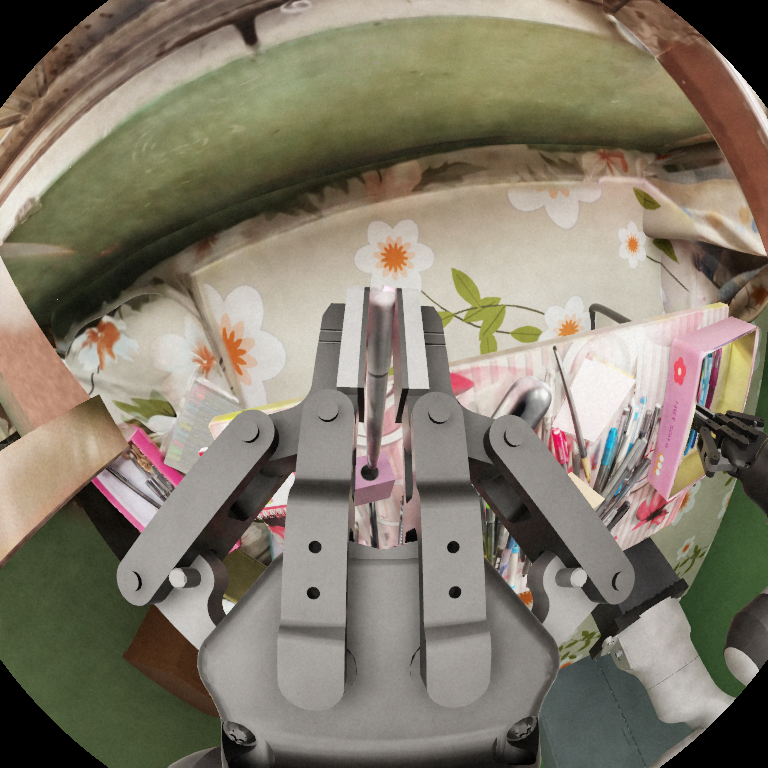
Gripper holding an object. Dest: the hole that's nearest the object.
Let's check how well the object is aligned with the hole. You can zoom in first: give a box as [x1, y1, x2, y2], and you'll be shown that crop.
[320, 410, 420, 510]
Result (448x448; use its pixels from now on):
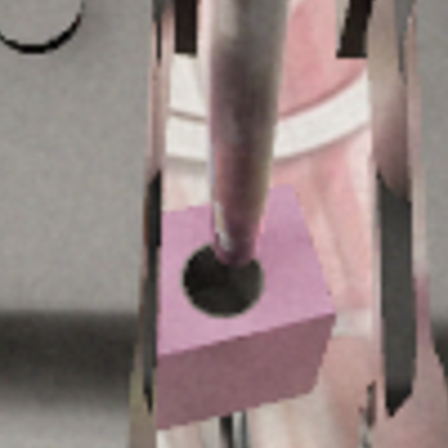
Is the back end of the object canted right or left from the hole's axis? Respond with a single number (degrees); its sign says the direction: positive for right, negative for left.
-1
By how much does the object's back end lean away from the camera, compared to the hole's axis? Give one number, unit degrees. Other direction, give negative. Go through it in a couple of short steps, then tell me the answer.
Leading end at (235, 248)
50 mm back along its center line: (242, 123)
If it were straight, that would be at (254, 98)
The difference has a component of 25.6 px toward the camera
At about 6.61 px/mm, that's 25.6 / 6.61 = 3.9 mm
Its back end leans asin(3.9 / 50) = 4° that way, so its leading end points away from the camera
Answer: -4
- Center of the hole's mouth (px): (222, 279)
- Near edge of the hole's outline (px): (218, 315)
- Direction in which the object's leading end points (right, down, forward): [-0.05, 0.55, 0.83]
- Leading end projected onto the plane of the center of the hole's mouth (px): (232, 275)
